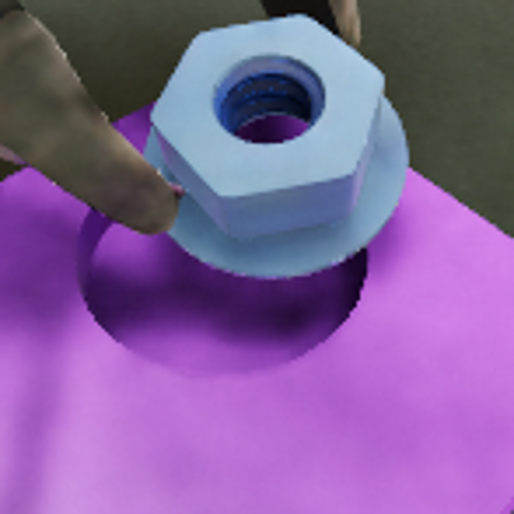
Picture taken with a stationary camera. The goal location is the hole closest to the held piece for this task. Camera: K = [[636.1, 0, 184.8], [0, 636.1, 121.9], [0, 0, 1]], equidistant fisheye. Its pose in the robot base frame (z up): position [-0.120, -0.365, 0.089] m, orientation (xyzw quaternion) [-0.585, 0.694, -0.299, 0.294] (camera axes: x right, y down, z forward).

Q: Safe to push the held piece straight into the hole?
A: No. Swing the held piece's back end 6° right and 13° away from the camera, pivoting on its bottom. Shift the held piece 0.67 cm left and 0.69 cm toward the camera. Then slide it straight in.

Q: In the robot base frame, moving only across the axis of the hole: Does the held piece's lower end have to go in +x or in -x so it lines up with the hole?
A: -x

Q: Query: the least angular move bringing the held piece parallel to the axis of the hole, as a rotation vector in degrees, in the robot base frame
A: [8, 12, 0]

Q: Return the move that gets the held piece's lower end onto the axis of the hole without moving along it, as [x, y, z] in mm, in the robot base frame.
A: [-5.2, 8.1, 0.0]

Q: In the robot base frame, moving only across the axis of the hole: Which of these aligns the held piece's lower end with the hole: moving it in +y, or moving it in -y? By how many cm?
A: 0.81 cm +y

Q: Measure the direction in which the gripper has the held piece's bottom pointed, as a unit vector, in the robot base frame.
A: [0.20, -0.15, -0.97]
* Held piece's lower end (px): (274, 156)
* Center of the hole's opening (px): (221, 243)
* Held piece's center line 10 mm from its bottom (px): (269, 109)
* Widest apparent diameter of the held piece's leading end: 262 px
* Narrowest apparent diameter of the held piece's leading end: 221 px
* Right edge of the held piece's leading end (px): (405, 150)
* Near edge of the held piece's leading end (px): (278, 280)
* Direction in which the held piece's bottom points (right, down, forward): [0.17, 0.59, 0.79]
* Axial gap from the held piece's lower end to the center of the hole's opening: 0.92 cm
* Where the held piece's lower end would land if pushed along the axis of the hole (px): (272, 205)
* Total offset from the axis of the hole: 0.96 cm
